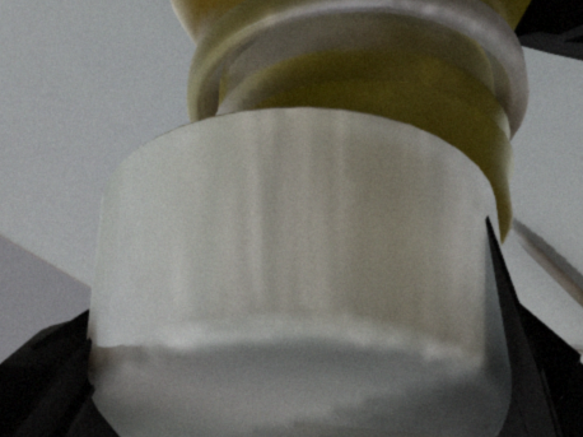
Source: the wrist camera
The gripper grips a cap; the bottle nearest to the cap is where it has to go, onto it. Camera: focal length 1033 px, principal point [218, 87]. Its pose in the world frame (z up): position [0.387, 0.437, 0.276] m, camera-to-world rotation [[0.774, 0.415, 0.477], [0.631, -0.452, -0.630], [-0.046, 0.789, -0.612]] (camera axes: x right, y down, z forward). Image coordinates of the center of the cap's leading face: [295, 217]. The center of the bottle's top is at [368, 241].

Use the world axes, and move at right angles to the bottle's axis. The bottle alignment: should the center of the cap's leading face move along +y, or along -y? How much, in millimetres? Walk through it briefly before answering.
Move right ≈ 6.0 mm, along [0.71, 0.71, 0.00]
Move to the far side ≈ 7.6 mm, along [0.71, -0.71, 0.00]
y: 6.0 × 0.71 + 7.6 × -0.71 = -1.1 mm
Answer: 1.1 mm -y

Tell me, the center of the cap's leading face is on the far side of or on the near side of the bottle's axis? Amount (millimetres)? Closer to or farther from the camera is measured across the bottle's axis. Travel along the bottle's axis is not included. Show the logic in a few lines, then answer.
Leading end at [295, 217], bottle at [368, 241]
Gap along the axis ≈ 2.0 mm
Pushed straight on, it lands at [295, 196]
Its miss has a component of 46.1 px to the near side
Scale that way ≈ 6.08 px/mm
Offset = 46.1 / 6.08 = 7.6 mm
Answer: 7.6 mm to the near side

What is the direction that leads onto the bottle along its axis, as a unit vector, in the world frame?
[0.00, 0.00, -1.00]

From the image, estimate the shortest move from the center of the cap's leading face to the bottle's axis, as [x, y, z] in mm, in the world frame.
[9.6, -1.2, 0.0]

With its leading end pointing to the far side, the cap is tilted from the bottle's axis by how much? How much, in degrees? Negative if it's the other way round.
-1

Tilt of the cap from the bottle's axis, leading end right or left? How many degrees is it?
0 degrees

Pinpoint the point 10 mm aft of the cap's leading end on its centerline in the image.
[296, 334]

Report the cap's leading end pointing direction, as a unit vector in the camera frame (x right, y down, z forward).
[0.04, -0.80, 0.59]

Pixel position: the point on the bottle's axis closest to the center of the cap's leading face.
[369, 261]

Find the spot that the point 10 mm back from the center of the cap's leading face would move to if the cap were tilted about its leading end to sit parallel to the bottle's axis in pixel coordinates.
[295, 332]
